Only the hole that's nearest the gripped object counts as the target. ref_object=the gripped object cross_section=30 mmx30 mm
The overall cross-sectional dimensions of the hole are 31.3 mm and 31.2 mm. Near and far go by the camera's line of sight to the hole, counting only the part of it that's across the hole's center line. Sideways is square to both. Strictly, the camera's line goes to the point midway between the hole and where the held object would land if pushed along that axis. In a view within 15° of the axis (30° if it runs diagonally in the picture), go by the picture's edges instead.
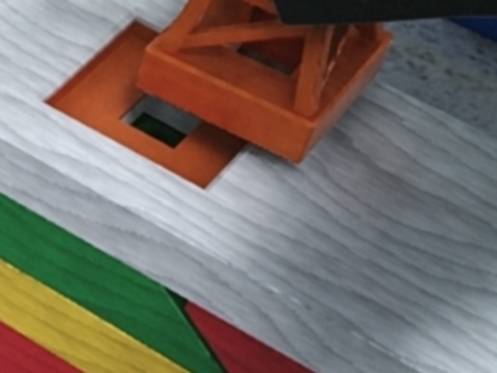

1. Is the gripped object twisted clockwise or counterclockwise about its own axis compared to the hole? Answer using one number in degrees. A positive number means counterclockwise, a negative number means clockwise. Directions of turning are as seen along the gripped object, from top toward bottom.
1
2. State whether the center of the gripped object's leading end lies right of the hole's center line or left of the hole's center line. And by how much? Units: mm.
Right, 13 mm
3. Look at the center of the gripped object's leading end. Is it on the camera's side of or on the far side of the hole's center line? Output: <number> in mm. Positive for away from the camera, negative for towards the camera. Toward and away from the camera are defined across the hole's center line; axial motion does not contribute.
7
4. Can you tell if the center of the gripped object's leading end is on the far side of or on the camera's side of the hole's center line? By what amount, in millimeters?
Far side, 7 mm
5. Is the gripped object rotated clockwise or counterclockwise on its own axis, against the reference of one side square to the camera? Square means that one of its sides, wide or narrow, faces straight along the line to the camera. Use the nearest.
Clockwise
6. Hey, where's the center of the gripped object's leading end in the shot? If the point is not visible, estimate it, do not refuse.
(256, 82)
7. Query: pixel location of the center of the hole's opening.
(170, 93)
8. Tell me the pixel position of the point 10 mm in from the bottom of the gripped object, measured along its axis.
(274, 30)
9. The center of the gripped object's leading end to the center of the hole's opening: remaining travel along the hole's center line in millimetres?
2 mm
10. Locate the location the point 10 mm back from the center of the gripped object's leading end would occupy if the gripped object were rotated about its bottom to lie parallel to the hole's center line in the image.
(276, 30)
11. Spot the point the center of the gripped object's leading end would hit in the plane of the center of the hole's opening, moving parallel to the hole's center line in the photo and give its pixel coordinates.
(252, 92)
